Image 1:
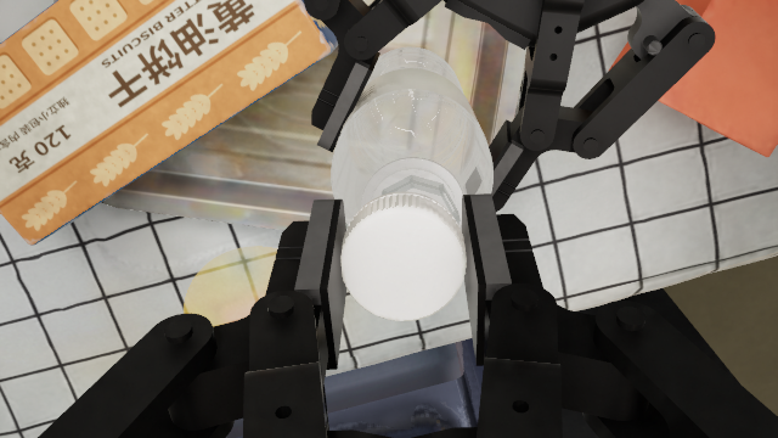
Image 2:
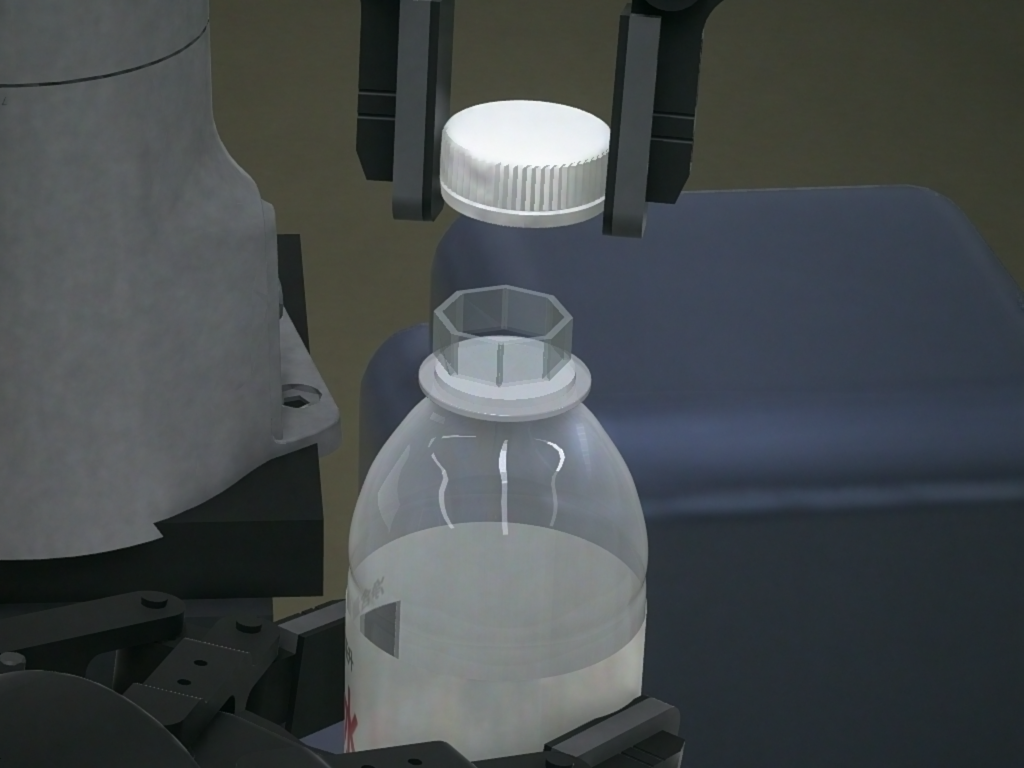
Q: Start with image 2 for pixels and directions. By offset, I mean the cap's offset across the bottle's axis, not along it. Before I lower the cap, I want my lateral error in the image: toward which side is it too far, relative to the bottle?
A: The right.

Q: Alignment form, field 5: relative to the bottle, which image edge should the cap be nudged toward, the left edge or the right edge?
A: Left edge

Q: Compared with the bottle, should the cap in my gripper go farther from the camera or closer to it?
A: It should go farther from the camera.

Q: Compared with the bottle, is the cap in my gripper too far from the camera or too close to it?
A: It's too close to the camera.
